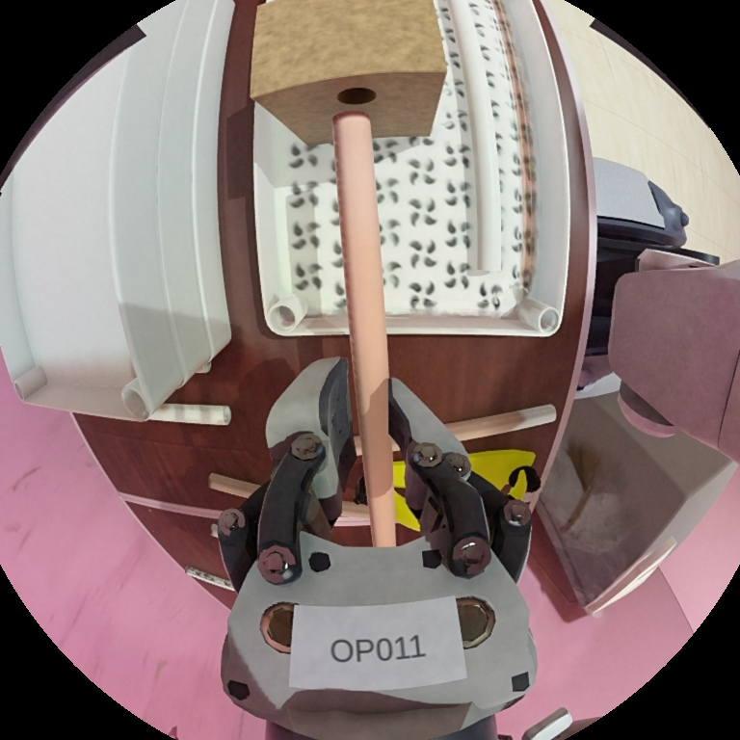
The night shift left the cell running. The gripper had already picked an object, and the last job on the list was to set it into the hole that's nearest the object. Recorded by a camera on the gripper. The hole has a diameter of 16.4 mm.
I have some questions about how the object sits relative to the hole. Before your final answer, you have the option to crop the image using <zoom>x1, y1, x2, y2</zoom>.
<zoom>270, 20, 490, 240</zoom>
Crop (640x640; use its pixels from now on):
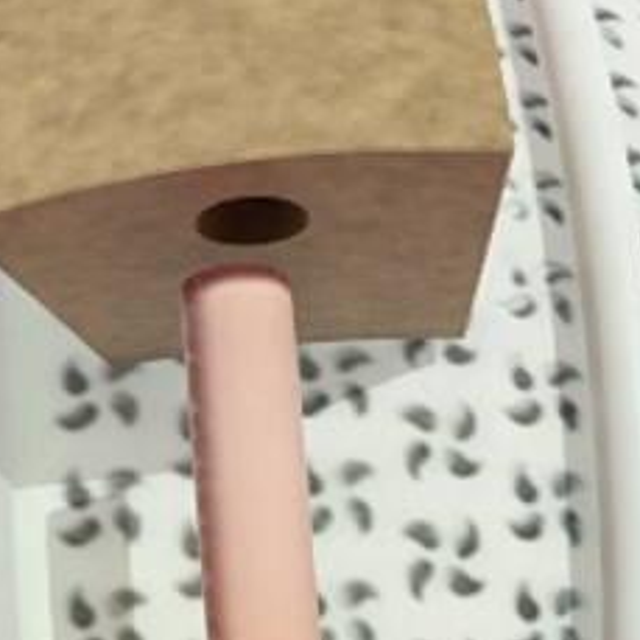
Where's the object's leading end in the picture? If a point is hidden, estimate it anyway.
[235, 287]
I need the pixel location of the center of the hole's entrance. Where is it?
[252, 222]
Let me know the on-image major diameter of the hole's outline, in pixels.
116 px
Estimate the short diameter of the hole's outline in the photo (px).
49 px
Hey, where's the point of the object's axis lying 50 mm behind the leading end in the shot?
[260, 607]
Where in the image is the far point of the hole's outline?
[252, 245]
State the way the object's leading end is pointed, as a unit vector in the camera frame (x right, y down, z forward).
[-0.07, -0.93, -0.36]
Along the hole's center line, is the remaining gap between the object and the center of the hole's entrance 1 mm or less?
no
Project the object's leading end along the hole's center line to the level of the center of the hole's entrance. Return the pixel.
[231, 224]
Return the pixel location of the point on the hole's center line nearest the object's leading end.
[256, 285]
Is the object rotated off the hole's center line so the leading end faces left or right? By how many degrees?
left, 1 degree
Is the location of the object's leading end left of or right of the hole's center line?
left
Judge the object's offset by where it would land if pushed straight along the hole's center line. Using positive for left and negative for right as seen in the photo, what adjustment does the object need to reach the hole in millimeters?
-2.9 mm
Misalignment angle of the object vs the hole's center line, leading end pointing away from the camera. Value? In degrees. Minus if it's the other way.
4
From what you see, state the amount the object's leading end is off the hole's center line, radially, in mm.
2.9 mm
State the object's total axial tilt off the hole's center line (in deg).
4 degrees
